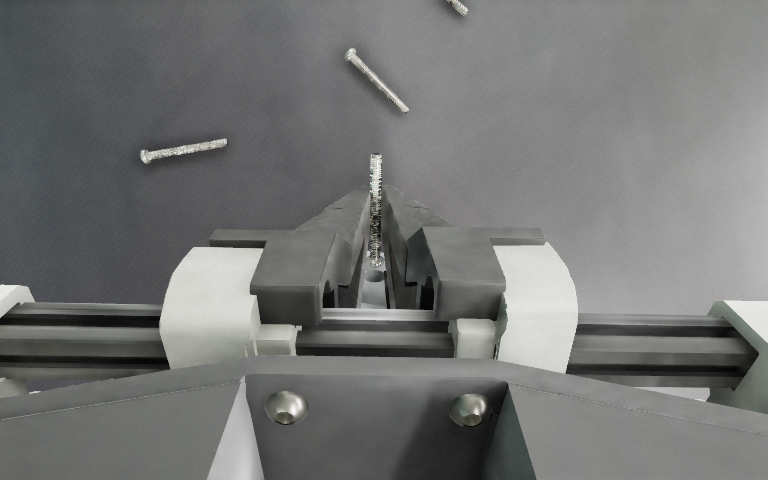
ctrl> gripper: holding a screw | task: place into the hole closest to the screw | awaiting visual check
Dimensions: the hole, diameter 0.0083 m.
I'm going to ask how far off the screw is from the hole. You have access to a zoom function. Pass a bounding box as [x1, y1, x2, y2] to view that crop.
[310, 170, 430, 290]
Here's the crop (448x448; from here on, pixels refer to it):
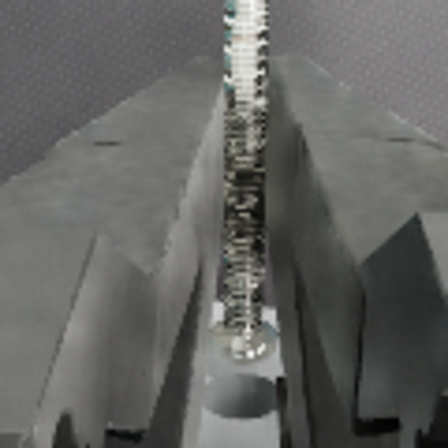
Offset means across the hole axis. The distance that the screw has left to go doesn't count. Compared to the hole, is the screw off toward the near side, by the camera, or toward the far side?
Toward the far side, 4.0 mm.
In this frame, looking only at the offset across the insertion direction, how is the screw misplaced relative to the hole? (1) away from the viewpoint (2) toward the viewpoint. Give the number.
1
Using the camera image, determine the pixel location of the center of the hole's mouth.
(241, 396)
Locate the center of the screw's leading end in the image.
(242, 355)
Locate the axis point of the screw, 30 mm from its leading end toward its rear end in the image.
(246, 73)
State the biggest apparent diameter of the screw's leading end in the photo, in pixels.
69 px
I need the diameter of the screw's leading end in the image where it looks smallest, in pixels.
35 px
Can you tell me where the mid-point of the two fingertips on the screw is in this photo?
(245, 145)
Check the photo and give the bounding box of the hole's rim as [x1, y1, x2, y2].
[199, 373, 283, 419]
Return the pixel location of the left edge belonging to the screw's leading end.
(207, 355)
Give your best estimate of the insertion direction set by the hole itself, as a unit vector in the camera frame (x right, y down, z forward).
[-0.02, 0.88, 0.47]
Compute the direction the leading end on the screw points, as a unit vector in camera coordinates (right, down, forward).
[-0.02, 0.89, 0.46]
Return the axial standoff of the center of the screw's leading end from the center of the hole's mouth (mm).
2.3 mm
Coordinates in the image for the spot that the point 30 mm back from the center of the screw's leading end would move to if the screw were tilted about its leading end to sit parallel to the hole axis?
(245, 76)
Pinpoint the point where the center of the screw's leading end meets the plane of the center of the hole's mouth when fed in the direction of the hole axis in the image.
(242, 374)
